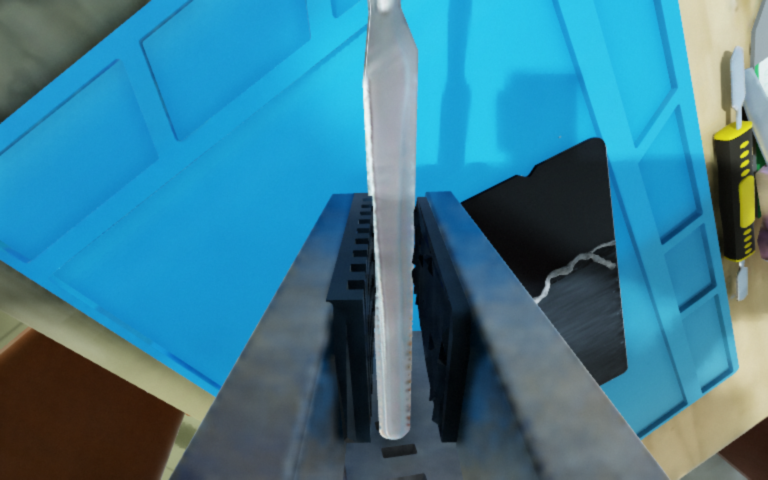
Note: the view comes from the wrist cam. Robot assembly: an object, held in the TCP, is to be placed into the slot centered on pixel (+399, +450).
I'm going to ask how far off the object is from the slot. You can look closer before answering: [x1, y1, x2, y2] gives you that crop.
[330, 360, 450, 480]
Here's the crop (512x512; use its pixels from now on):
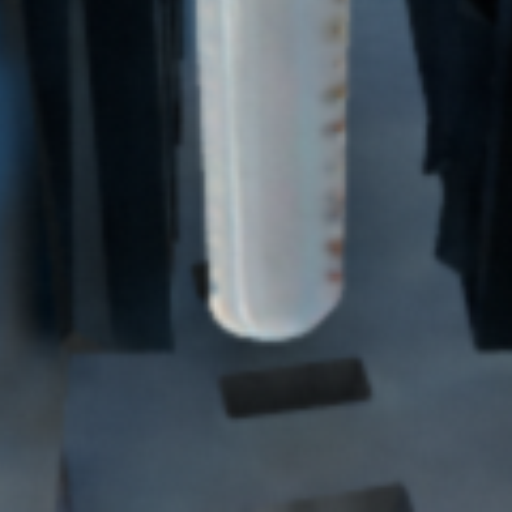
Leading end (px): [271, 329]
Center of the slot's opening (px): [295, 387]
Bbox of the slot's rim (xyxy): [216, 356, 374, 420]
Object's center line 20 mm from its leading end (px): [269, 148]
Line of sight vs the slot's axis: 38°
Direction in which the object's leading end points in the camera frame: [0.02, 0.90, 0.44]
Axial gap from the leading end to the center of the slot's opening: 2 mm
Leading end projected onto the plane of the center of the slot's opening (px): [268, 346]
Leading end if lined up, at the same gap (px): [299, 370]
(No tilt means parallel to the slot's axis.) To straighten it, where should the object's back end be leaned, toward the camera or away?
It should be leaned away from the camera.
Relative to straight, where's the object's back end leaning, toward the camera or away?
It's leaning toward the camera.
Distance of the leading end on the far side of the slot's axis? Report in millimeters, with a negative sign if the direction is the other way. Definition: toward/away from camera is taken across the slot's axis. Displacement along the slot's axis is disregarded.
+3
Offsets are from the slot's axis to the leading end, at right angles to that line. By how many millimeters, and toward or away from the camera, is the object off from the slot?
3 mm away from the camera.
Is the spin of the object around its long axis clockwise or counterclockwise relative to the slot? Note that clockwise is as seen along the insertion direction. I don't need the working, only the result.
Clockwise
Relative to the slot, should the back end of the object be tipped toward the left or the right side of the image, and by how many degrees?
Toward the right side, 7 degrees
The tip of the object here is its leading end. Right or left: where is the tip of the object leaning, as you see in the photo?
right
